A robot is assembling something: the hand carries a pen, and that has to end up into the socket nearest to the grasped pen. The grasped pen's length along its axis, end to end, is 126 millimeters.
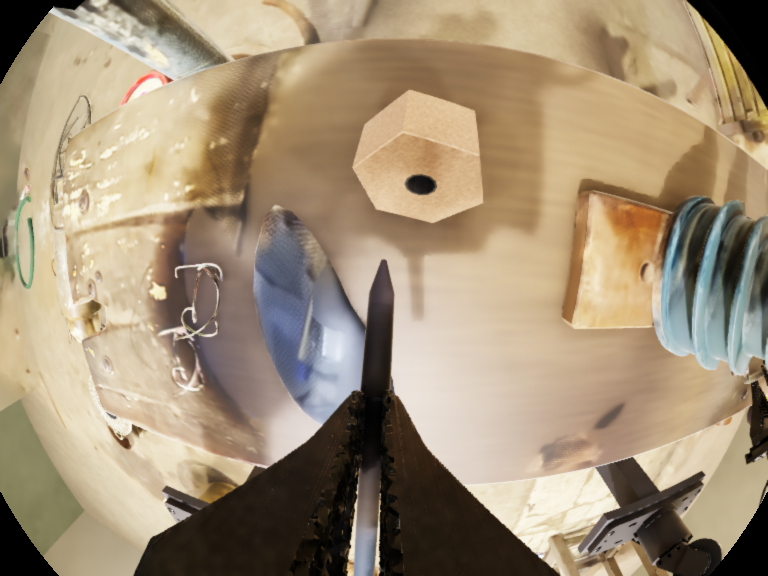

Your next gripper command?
Tilt the pen's back end 4 deg left and 3 deg to the near side, pivoting on its leading end. Shift the pen 0.0104 m right and 0.0058 m to the near side. Then slide it straight in.

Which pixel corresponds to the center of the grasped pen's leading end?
[383, 260]

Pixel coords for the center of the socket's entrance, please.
[420, 185]

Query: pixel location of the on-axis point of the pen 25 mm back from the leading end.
[379, 328]

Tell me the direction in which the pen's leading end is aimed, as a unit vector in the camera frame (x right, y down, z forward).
[0.06, -0.95, 0.30]

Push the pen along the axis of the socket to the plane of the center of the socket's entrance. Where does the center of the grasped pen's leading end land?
[394, 190]

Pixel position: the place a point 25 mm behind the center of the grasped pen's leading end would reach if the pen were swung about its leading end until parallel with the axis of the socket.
[373, 327]
